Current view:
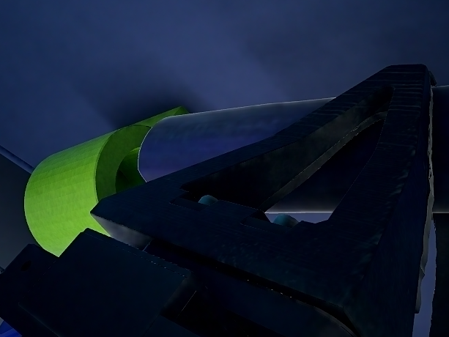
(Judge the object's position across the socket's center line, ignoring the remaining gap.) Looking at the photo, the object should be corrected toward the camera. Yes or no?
No
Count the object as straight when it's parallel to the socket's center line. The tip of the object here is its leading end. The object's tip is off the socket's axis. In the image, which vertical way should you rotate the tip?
Down
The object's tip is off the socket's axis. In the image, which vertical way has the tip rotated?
Up
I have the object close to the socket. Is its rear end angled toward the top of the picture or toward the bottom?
Bottom
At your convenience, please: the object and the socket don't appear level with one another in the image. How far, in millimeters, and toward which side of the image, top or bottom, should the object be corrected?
Toward the bottom, 6 mm
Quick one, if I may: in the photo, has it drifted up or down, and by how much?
Up, 6 mm
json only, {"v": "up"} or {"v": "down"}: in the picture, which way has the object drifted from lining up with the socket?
{"v": "up"}
